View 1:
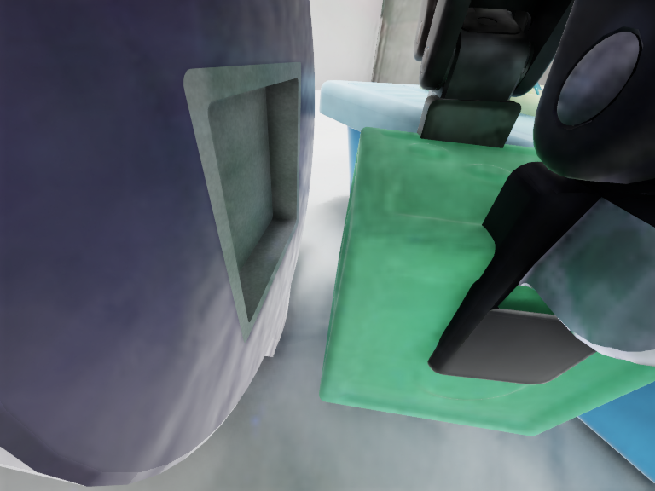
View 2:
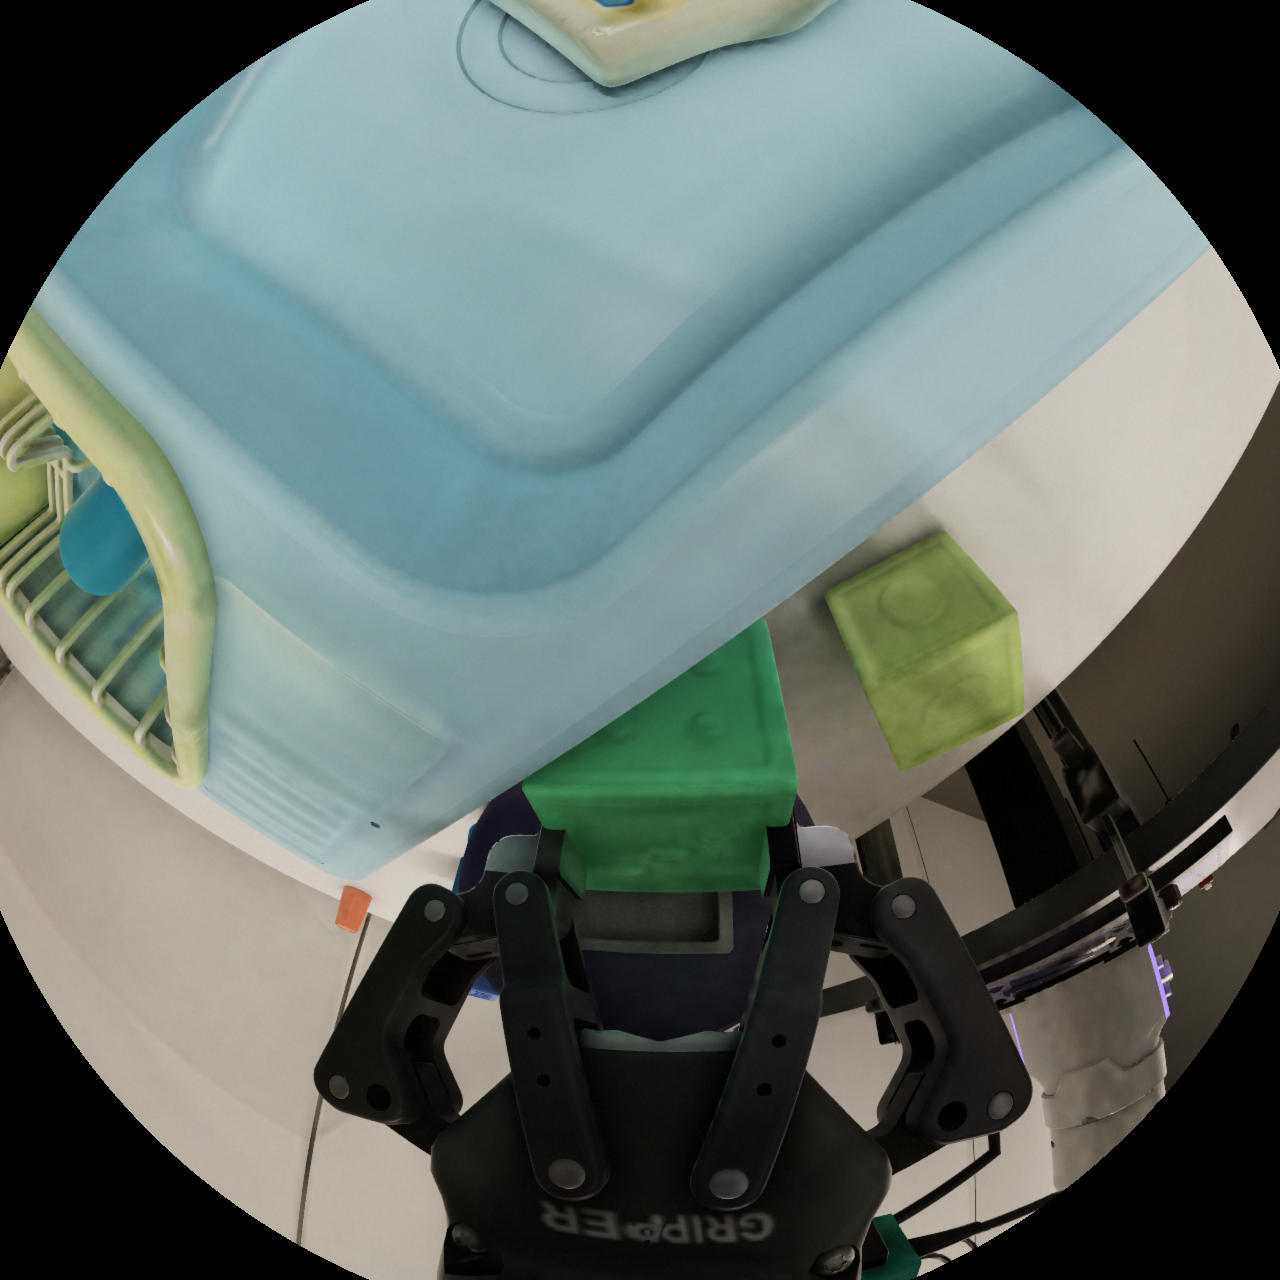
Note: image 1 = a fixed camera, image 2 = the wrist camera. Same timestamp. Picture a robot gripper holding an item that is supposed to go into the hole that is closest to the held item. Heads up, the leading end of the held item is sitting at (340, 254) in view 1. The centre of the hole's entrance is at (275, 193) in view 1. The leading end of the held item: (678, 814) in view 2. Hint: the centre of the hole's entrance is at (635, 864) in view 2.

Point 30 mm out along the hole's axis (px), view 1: (371, 208)
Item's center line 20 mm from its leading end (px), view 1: (413, 266)
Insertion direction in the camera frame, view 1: [-0.99, -0.16, 0.06]
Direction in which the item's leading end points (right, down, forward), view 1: [-0.99, -0.16, 0.04]
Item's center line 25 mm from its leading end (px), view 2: (673, 766)
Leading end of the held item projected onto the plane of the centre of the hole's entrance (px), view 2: (680, 846)
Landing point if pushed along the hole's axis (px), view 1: (259, 240)

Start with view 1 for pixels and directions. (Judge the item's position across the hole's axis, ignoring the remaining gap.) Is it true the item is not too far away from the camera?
Yes

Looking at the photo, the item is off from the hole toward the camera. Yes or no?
Yes

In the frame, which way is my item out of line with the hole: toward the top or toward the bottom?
bottom

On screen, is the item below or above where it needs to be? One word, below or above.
below

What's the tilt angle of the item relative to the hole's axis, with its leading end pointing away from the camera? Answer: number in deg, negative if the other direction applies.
-0.9

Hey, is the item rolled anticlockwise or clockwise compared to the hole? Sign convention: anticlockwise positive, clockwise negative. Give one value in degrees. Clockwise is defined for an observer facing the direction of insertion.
-0.2

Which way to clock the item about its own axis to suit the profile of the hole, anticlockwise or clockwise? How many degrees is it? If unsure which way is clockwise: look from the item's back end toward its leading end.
0.2 degrees anticlockwise

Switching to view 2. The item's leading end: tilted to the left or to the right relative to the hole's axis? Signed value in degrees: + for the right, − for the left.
+0.6
